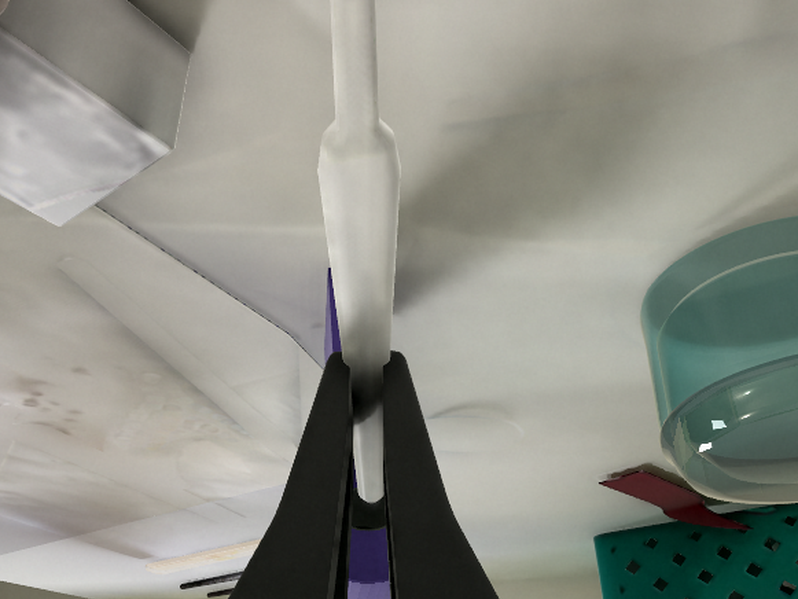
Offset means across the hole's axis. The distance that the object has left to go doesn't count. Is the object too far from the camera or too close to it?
Too close to the camera, by 1.7 mm.
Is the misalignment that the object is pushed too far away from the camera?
No
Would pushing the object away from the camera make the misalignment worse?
No
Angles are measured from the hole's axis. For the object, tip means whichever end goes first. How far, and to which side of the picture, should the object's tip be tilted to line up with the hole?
7° to the left
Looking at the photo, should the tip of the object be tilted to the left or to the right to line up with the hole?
To the left.
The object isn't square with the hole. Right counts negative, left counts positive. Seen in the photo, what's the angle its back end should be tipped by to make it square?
-7°
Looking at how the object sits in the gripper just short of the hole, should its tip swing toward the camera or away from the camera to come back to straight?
Its tip should swing 6° away from the camera.
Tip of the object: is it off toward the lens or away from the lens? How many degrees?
Toward the lens, 6°
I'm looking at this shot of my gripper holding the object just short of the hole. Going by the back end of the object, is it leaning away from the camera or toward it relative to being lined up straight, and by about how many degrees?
Away from the camera, 6°
